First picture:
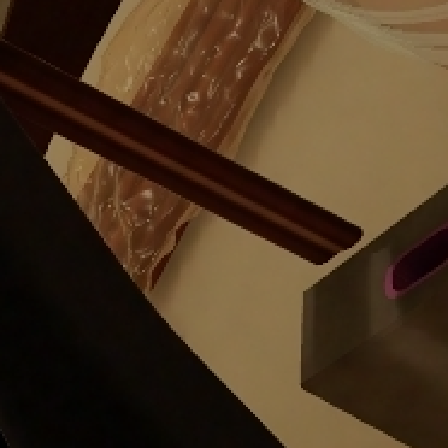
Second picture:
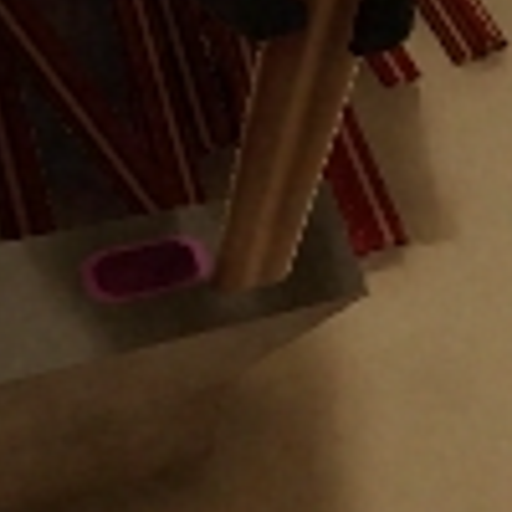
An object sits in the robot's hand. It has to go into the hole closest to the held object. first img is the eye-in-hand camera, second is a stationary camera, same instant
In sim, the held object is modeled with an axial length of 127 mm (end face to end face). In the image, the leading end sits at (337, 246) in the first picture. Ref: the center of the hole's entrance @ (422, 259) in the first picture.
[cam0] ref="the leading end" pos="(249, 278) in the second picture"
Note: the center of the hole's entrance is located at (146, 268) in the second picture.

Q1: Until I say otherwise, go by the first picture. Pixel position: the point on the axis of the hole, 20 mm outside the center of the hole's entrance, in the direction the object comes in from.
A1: (220, 147)
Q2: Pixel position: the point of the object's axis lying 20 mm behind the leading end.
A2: (160, 154)
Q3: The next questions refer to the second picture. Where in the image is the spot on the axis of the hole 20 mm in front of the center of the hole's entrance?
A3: (204, 211)
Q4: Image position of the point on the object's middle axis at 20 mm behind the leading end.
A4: (273, 189)
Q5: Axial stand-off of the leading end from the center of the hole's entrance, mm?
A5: 3.7 mm
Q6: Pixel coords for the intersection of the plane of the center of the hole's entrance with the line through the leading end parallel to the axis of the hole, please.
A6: (238, 287)
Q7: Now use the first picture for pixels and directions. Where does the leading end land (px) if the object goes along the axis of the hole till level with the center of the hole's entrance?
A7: (372, 265)
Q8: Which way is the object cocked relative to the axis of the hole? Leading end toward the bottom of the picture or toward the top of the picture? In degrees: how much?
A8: 1° up
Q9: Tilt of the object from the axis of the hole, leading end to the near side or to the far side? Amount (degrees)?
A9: 11° to the far side
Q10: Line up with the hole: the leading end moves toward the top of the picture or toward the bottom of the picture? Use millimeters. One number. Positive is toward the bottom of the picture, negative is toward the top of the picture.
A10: -2.6
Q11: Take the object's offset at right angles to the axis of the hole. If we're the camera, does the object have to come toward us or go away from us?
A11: toward us
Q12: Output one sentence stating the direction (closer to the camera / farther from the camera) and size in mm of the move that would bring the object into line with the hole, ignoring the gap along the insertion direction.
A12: Move it 6.6 mm closer to the camera.
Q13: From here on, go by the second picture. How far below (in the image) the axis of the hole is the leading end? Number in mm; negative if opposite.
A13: 0.5
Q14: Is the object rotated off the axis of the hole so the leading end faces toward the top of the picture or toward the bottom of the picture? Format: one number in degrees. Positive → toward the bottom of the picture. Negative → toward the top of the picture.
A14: 6
